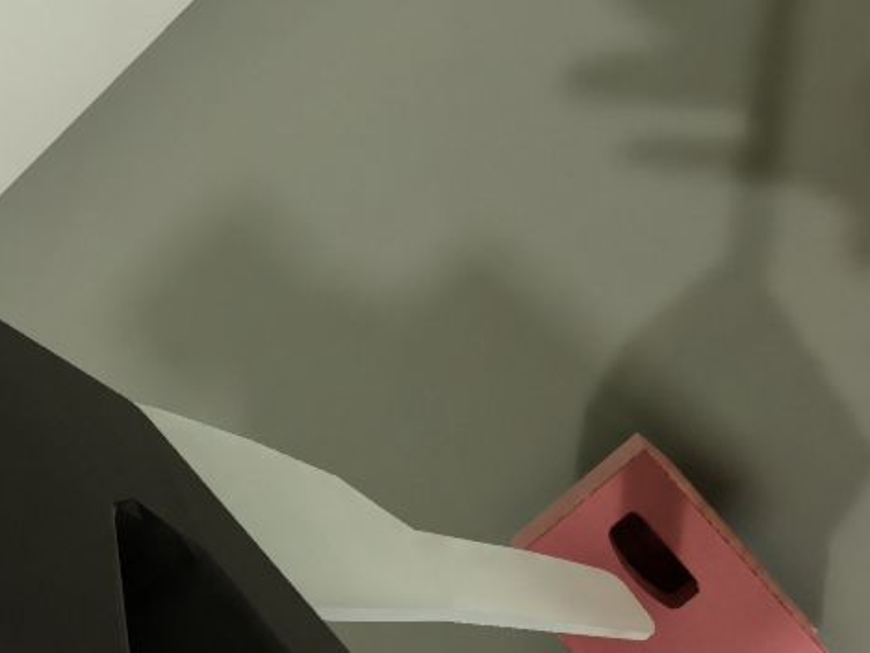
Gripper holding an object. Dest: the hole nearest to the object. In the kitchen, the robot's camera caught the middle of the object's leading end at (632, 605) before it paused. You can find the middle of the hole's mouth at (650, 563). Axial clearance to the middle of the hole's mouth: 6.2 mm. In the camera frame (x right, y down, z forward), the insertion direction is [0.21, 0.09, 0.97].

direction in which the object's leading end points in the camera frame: [0.43, 0.33, 0.84]
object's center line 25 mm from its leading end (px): (594, 599)

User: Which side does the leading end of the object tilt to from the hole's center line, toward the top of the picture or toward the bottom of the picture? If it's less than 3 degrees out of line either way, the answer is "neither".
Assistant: down

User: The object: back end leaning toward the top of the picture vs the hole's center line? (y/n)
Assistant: yes
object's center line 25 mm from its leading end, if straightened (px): (639, 651)
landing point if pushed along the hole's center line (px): (631, 596)
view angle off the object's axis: 12 degrees

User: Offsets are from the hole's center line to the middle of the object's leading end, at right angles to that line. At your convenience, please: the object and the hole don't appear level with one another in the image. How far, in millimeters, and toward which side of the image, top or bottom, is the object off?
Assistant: Toward the bottom, 5 mm

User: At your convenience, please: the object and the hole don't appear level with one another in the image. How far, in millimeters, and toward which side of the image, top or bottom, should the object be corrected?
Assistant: Toward the top, 5 mm

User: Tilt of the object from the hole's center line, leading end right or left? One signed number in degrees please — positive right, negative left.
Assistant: 13

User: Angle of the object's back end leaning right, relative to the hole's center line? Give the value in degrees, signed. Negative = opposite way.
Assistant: -13

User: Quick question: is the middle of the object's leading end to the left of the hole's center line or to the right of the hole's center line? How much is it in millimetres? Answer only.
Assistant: 3 mm left
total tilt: 20 degrees
